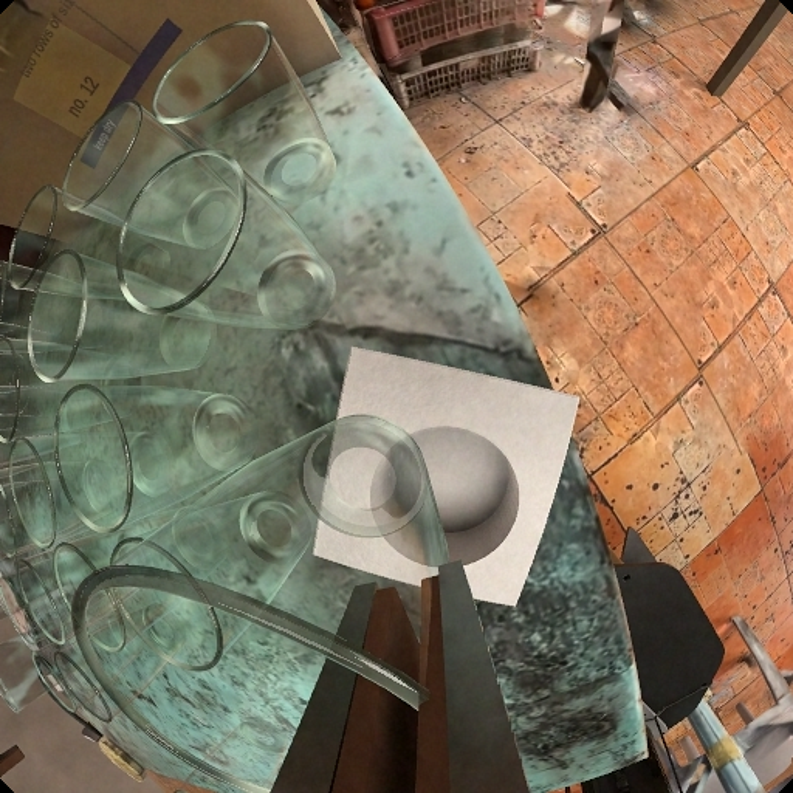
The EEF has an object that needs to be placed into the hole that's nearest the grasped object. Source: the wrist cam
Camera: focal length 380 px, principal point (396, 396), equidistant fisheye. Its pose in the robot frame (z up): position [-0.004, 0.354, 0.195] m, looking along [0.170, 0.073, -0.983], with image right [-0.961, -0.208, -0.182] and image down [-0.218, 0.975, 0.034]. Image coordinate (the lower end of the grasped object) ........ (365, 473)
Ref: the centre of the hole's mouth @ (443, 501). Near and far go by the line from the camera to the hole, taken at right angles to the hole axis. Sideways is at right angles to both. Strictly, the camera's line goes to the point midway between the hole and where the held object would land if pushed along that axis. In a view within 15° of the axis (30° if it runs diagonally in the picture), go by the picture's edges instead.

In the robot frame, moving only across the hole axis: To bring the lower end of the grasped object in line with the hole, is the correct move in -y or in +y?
+y
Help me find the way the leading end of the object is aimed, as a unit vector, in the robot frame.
[0.11, -0.12, -0.99]
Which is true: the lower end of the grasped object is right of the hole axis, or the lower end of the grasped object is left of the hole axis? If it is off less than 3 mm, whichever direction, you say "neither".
left
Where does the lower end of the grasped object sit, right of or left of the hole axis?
left
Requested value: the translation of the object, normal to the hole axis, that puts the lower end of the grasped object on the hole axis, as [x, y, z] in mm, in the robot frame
[-30.7, 6.5, 0.0]
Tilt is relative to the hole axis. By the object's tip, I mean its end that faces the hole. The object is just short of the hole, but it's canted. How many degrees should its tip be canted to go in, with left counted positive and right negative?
-8°
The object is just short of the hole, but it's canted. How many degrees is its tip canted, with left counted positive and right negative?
+8°
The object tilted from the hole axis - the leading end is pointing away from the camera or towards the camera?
towards
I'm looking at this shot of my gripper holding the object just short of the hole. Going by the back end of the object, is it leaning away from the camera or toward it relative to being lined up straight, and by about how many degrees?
Away from the camera, 5°
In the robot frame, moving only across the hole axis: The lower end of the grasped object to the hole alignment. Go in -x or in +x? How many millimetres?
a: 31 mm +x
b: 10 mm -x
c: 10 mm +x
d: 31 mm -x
d
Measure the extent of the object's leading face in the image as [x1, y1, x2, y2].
[306, 413, 426, 526]
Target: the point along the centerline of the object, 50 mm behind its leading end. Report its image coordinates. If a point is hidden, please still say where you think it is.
(331, 545)
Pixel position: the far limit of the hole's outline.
(407, 558)
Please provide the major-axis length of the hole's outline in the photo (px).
149 px
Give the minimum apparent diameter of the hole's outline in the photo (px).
141 px
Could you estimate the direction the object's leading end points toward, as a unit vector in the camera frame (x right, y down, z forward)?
[0.10, -0.18, 0.98]
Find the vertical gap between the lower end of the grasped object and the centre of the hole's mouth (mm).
11 mm
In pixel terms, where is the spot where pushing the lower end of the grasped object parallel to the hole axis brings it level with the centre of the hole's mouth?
(372, 467)
